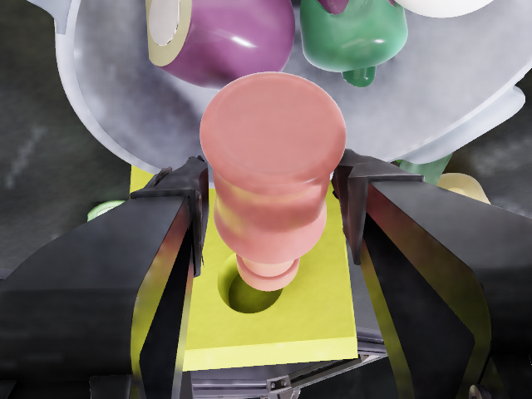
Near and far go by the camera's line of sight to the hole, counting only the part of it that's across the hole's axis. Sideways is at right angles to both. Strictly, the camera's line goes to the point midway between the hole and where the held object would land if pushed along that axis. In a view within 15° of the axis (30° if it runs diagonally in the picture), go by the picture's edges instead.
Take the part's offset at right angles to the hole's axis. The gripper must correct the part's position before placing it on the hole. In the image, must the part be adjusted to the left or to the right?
To the left
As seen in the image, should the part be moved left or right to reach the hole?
Left
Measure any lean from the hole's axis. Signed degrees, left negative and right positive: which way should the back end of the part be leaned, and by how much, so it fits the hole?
-11°
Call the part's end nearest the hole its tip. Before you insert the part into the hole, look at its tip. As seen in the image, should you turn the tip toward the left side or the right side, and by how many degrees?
The right side, 11 degrees
